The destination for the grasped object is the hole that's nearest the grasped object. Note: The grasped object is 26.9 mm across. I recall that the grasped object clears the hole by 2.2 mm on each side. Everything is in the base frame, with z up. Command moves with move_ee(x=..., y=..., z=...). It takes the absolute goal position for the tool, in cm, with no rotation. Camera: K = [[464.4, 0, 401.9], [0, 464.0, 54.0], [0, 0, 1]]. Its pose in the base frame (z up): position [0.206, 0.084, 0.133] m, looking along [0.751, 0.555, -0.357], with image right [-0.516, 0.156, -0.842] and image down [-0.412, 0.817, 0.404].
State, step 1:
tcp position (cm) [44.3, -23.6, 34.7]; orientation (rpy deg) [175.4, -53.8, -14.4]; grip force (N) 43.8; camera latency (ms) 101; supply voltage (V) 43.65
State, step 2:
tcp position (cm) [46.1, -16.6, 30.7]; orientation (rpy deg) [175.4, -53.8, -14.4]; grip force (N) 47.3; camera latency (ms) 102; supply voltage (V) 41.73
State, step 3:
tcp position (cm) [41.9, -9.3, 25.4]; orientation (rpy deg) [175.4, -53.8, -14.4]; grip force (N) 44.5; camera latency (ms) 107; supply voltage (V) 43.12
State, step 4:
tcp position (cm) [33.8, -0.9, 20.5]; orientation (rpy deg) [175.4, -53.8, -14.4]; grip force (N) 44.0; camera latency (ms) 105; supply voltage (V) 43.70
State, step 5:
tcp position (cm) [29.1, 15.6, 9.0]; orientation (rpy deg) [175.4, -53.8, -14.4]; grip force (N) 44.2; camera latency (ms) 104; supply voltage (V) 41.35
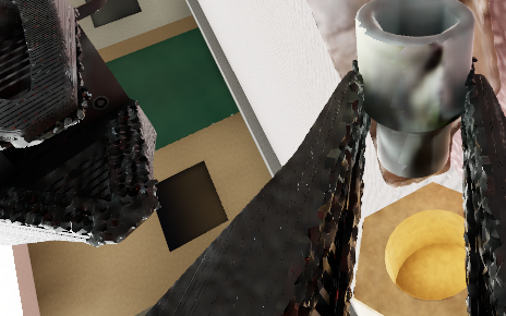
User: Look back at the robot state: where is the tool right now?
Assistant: [29.1, 15.6, 9.0]
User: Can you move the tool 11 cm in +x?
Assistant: move_ee(x=40.1, y=15.6, z=9.0)
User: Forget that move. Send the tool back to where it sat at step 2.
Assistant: move_ee(x=46.1, y=-16.6, z=30.7)
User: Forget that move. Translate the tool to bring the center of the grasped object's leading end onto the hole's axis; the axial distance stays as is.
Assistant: move_ee(x=28.9, y=15.6, z=9.1)
